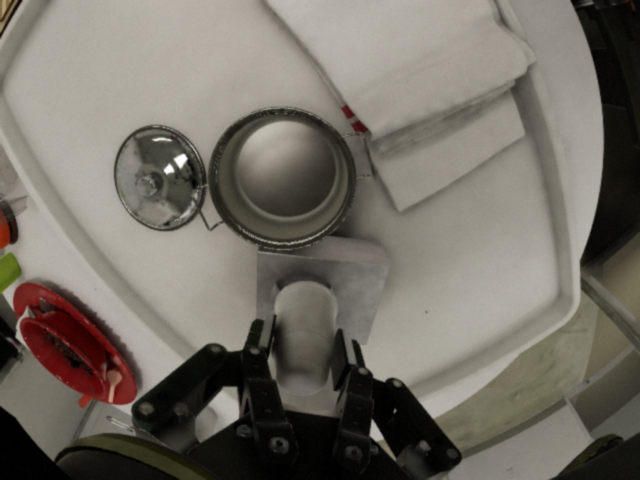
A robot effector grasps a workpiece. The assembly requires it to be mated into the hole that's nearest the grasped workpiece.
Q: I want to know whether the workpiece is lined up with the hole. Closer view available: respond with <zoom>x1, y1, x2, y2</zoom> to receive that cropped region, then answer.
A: <zoom>220, 240, 420, 440</zoom>
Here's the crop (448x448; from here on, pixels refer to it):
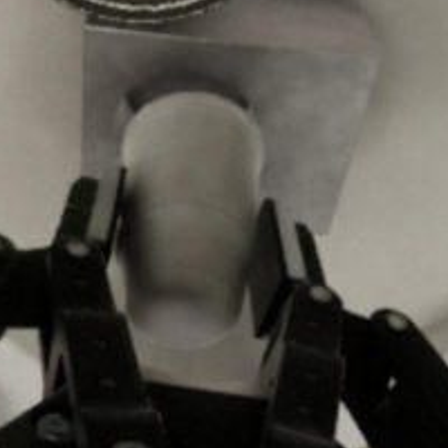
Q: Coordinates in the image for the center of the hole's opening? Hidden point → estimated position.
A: (184, 130)
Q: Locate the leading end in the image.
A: (193, 151)
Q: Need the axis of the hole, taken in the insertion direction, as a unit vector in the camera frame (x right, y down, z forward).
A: [-0.01, -0.44, 0.90]
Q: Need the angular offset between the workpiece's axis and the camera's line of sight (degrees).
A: 35.8 degrees
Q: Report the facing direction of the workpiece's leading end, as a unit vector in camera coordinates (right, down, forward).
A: [-0.01, -0.38, 0.92]
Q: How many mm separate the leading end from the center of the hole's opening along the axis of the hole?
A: 16.5 mm
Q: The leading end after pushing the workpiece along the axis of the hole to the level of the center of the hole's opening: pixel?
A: (194, 120)
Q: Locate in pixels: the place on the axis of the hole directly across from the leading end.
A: (182, 161)
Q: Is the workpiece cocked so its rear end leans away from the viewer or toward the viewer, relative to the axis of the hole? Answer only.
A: Toward
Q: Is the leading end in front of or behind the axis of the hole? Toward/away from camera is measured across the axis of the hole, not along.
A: In front
